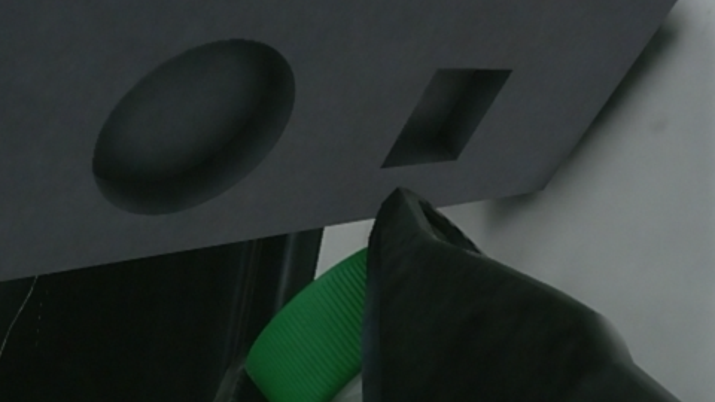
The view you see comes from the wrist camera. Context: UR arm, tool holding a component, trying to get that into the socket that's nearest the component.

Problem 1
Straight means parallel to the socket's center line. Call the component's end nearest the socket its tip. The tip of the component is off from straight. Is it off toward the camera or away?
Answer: toward

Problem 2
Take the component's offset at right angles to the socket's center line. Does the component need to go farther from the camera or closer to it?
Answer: Closer to the camera, by 5 mm.

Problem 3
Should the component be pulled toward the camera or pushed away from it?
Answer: pulled
